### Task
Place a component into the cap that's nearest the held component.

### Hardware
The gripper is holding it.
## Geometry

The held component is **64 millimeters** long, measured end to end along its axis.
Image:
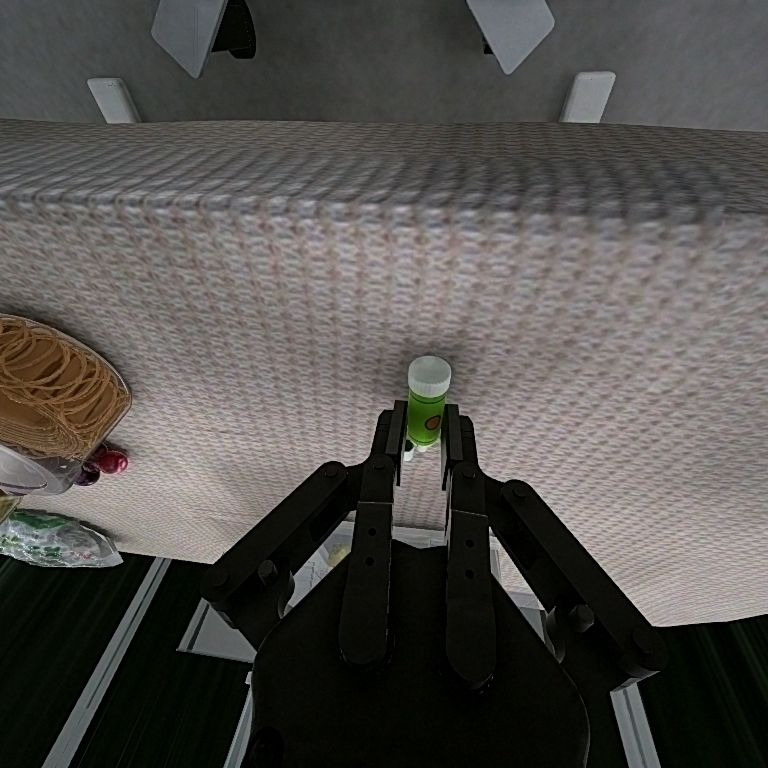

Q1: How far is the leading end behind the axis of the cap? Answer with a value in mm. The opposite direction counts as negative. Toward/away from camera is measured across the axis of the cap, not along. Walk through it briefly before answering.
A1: Leading end at (421, 447), cap at (406, 445)
Gap along the axis ≈ 7.8 mm
Pushed straight in, it lands at (421, 454)
Its miss has a component of 7.8 px toward the viewer
Scale that way ≈ 1.43 px/mm
Offset = 7.8 / 1.43 = 5.5 mm
So: -5.5
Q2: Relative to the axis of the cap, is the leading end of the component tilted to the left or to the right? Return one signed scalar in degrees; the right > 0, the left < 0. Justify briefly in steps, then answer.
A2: Leading end at (421, 447)
50 mm back along its center line: (427, 390)
If it were straight, that would be at (426, 390)
The difference has a component of 1.0 px to the right
At about 2.14 px/mm, that's 1.0 / 2.14 = 0.5 mm
Its tail end leans asin(0.5 / 50) = 1° that way, so its leading end points to the left
So: -1
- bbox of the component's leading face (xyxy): [416, 442, 427, 452]
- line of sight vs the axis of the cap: 32 degrees
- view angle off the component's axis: 32 degrees
